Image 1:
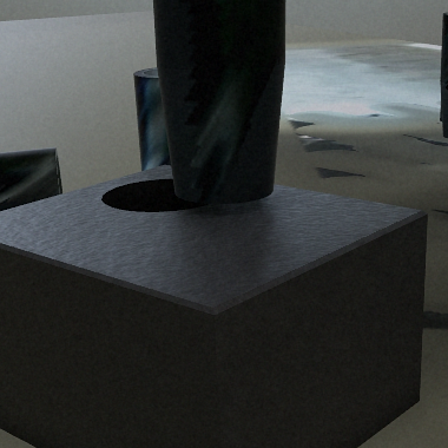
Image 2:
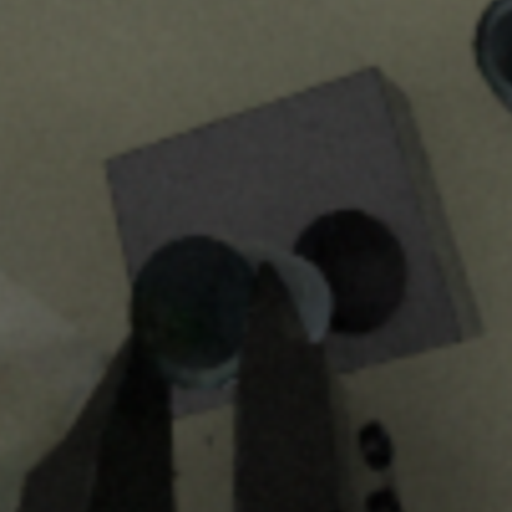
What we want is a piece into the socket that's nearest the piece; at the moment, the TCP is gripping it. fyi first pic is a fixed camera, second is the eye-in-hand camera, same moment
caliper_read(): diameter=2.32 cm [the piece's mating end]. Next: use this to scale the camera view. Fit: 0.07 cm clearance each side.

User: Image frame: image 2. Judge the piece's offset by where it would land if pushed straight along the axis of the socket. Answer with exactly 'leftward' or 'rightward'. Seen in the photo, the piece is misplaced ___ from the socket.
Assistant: leftward
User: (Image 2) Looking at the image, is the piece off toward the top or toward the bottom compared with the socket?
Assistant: It's off toward the bottom of the image.
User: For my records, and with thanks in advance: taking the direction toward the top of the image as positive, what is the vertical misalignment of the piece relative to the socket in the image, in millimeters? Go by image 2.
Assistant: -6.2 mm
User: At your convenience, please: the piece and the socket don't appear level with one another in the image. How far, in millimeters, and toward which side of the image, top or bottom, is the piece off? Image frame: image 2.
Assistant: Toward the bottom, 6.2 mm
